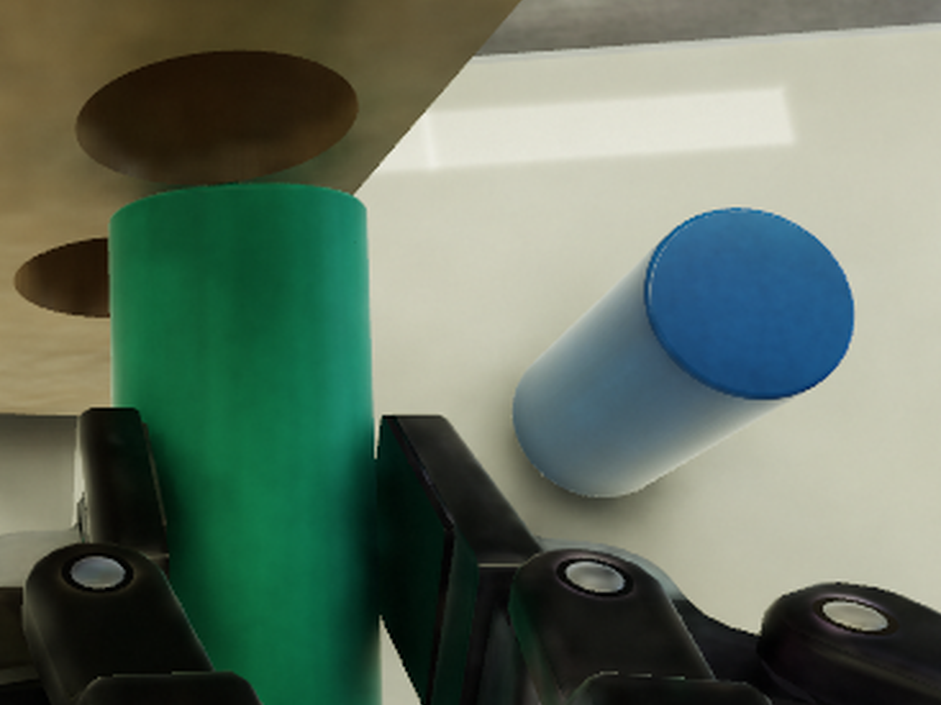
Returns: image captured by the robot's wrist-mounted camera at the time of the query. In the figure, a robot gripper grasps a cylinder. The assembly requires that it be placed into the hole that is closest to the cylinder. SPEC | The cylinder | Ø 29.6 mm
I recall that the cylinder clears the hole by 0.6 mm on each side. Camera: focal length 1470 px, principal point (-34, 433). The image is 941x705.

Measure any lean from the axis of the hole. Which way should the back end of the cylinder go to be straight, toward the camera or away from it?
Toward the camera, by 11°.

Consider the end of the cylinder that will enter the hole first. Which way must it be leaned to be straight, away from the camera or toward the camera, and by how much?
Away from the camera, 11°

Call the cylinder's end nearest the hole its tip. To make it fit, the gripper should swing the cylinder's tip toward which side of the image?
Left

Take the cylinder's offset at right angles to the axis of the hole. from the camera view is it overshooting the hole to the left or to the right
to the right

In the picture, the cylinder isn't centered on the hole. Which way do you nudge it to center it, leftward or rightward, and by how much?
Leftward, 1.8 mm

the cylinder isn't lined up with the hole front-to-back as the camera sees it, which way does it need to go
forward, toward the camera

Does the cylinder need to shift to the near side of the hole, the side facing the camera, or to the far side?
near
